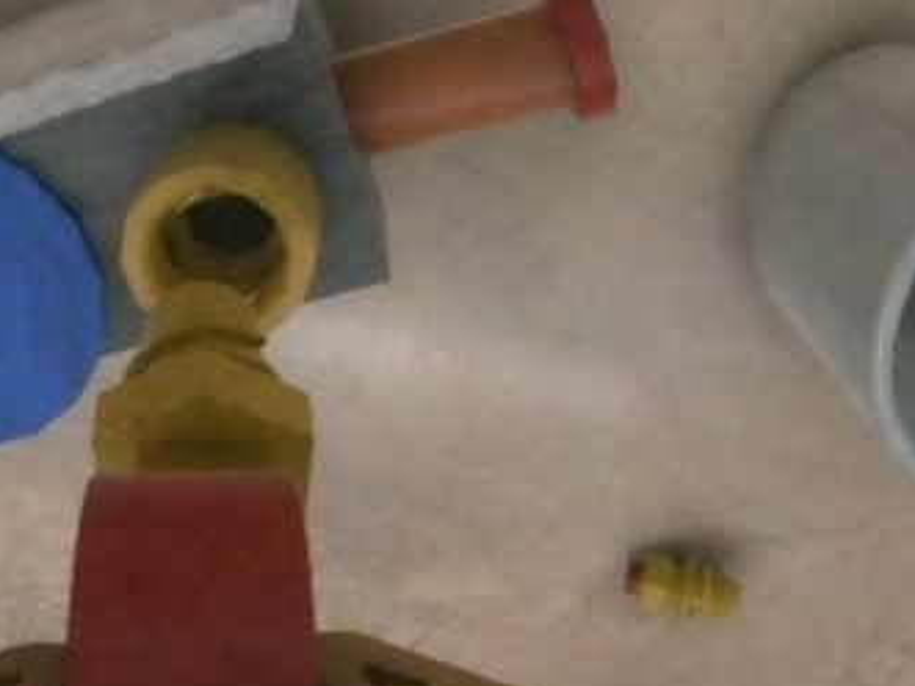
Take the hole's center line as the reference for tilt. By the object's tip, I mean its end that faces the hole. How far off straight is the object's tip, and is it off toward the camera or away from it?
10°, toward the camera
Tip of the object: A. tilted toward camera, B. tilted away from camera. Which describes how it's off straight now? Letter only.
A
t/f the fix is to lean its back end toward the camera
true
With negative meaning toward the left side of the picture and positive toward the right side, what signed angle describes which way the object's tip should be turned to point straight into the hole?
+10°
